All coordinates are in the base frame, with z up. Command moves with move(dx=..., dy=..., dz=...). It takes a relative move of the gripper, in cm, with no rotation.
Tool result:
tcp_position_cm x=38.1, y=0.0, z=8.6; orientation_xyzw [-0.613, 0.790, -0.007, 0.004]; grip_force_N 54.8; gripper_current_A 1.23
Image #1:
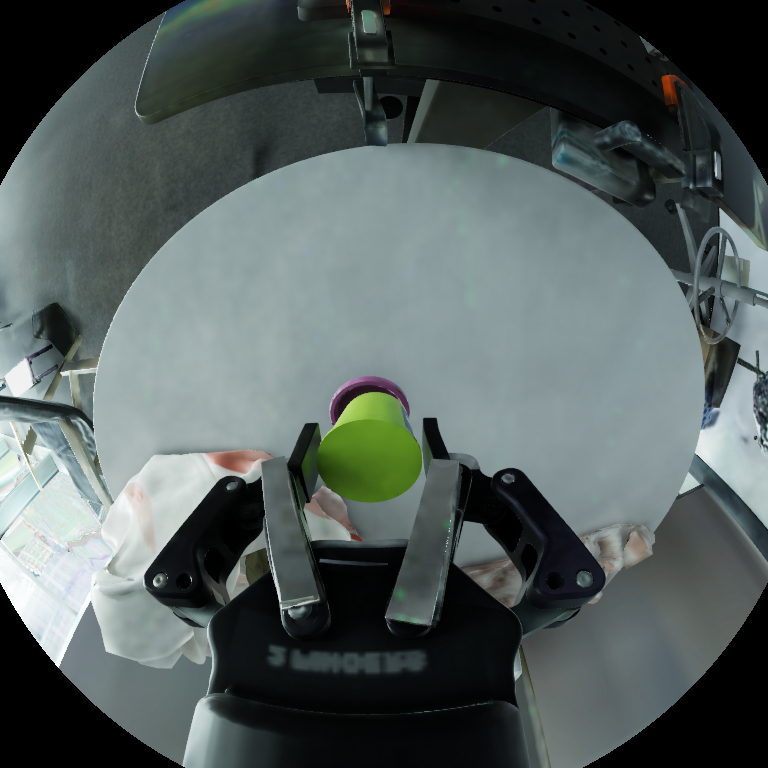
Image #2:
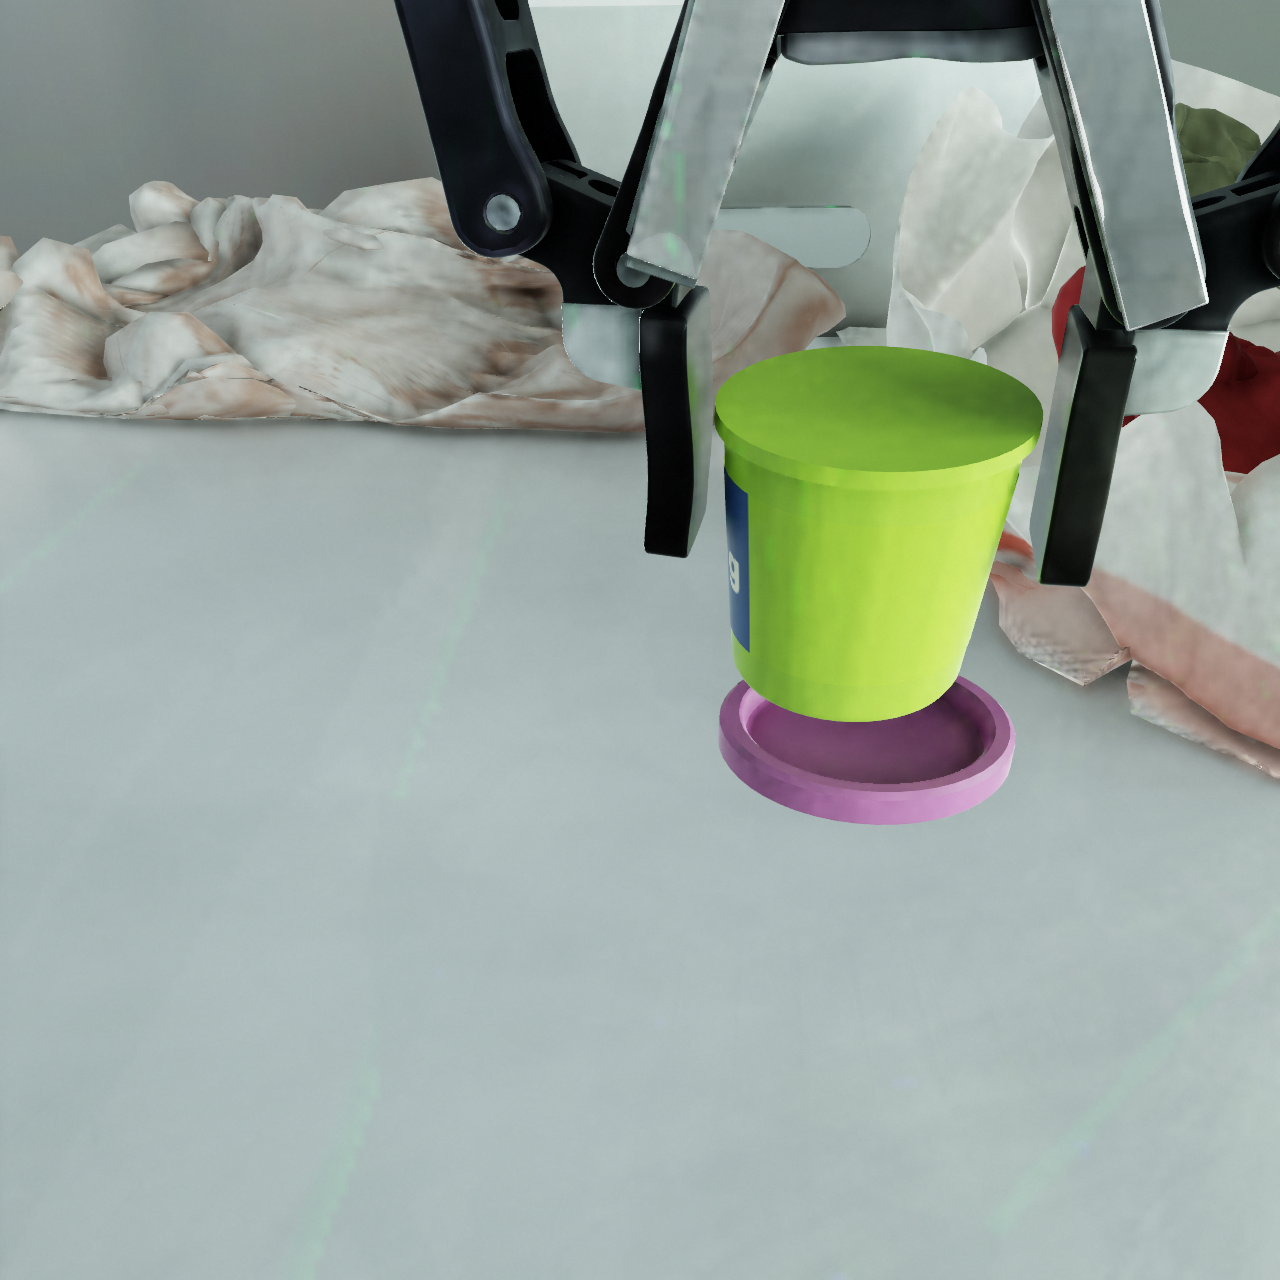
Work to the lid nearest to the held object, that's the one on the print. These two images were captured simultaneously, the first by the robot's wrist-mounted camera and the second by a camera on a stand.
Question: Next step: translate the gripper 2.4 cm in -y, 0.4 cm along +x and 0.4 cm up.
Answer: move(dx=0.4, dy=-2.4, dz=0.4)
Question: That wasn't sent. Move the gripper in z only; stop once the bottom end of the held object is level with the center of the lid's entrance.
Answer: move(dx=0.0, dy=0.0, dz=-1.3)
